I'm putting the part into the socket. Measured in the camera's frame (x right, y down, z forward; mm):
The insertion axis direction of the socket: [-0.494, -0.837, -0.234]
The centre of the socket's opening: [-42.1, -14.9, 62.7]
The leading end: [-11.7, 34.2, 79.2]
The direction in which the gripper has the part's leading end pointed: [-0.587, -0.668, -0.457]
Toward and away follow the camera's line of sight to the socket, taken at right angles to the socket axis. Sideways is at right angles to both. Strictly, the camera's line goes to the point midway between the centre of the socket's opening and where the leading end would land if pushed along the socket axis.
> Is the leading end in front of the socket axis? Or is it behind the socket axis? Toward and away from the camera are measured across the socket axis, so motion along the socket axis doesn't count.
Behind
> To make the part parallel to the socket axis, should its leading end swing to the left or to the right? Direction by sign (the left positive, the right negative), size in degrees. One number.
-14
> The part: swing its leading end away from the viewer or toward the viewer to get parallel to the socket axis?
Away
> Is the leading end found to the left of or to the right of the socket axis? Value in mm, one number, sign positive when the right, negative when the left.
2.2
